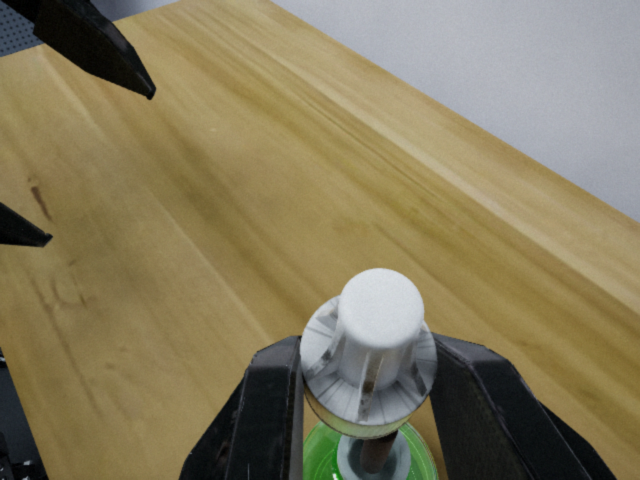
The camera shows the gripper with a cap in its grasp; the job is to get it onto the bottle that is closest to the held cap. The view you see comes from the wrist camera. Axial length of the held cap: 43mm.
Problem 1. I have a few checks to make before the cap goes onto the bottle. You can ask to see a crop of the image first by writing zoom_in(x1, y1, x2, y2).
zoom_in(280, 250, 510, 480)
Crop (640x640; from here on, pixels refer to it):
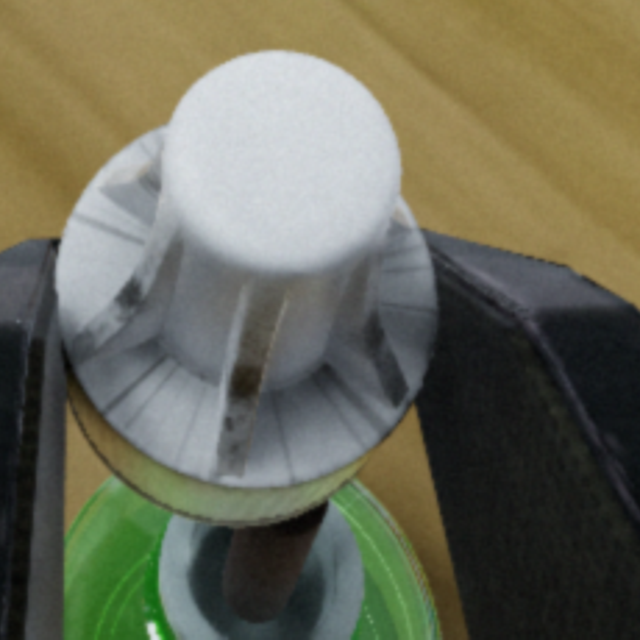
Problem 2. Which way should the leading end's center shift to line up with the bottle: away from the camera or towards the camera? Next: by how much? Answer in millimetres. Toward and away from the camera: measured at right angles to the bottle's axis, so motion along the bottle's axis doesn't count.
Towards, 8 mm
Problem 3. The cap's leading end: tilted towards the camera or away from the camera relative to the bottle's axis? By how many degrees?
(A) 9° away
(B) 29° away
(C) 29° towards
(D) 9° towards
A
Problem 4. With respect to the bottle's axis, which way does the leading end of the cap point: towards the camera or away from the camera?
Away
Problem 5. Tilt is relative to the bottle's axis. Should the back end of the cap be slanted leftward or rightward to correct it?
It should be slanted leftward.
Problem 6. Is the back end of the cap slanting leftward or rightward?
It slants rightward.
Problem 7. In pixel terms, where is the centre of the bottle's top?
x=288, y=490
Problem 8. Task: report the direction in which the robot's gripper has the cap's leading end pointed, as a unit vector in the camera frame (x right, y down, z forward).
[0.01, 0.50, 0.86]
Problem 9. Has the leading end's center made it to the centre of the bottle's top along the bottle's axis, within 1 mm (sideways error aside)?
No
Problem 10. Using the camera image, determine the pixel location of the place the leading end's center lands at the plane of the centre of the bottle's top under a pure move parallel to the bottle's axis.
x=223, y=374
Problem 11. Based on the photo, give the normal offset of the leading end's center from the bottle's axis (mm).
11 mm
